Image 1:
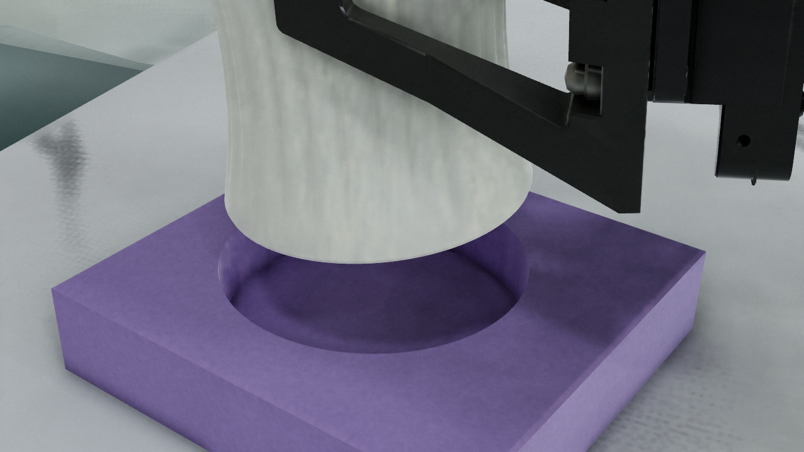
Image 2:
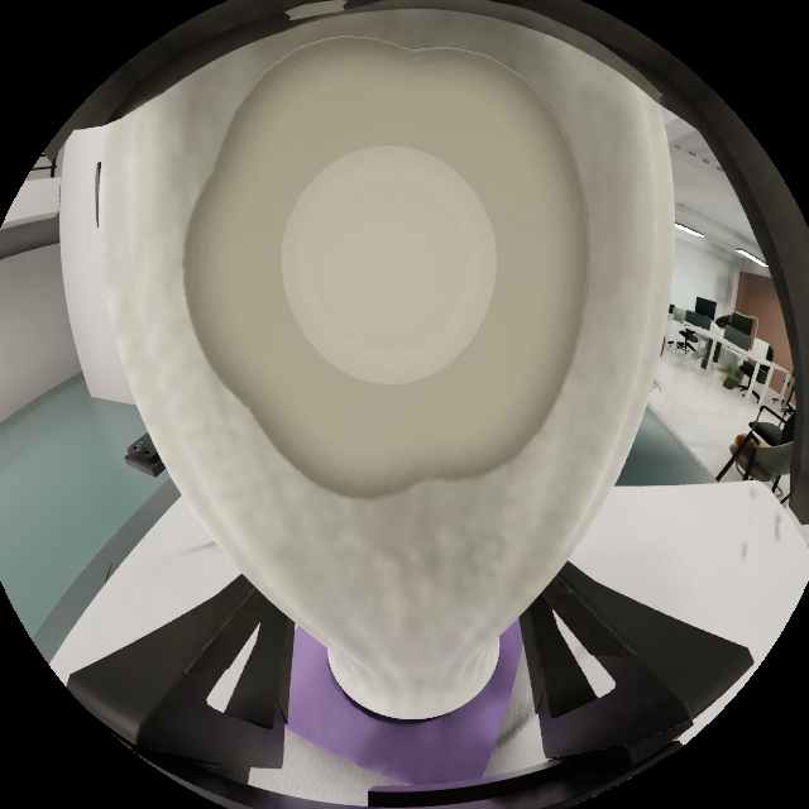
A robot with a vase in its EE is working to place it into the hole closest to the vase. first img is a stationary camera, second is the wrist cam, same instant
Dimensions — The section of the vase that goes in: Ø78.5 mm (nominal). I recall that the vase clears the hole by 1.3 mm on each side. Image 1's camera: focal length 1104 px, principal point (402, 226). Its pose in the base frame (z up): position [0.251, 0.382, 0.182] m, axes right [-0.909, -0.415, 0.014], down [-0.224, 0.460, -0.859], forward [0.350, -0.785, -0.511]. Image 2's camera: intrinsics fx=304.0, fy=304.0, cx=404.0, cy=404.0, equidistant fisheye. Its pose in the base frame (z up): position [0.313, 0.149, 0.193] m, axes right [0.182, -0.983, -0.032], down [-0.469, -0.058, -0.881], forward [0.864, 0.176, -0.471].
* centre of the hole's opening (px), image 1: (374, 259)
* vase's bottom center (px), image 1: (378, 184)
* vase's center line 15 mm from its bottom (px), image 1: (373, 131)
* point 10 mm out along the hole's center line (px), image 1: (374, 226)
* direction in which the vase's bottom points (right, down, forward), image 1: [0.08, 0.86, 0.50]
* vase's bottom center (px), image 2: (413, 641)
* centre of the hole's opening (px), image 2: (405, 652)
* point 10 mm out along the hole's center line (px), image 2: (404, 647)
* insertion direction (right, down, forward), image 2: [0.03, 0.88, 0.47]
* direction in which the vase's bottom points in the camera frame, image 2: [0.05, 0.92, 0.39]
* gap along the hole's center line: 20.2 mm
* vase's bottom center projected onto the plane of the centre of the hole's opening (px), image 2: (413, 652)
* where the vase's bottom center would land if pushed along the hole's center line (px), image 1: (378, 251)

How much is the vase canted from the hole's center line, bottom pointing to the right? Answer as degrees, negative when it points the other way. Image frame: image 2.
+1

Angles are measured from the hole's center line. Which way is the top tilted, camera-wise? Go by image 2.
Away from the camera.

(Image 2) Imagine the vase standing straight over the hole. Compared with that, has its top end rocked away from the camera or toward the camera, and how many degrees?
Away from the camera, 5 degrees.
